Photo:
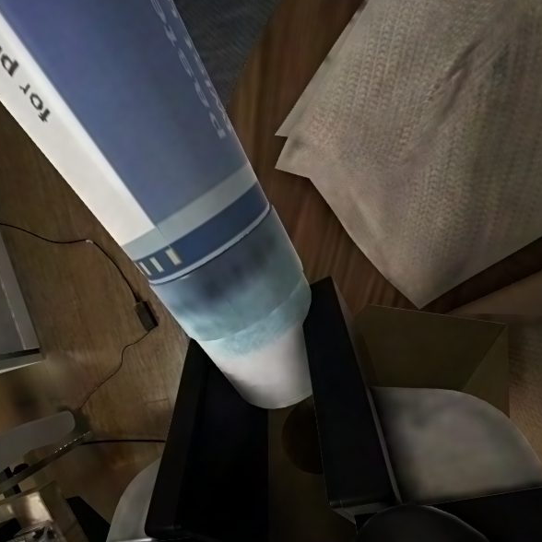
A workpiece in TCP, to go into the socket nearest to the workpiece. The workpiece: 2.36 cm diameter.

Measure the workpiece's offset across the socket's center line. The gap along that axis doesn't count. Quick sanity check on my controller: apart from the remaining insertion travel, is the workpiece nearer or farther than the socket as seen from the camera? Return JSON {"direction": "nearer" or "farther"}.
{"direction": "nearer"}
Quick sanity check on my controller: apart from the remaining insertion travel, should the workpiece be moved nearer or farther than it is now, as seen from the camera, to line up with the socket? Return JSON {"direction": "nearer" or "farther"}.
{"direction": "farther"}
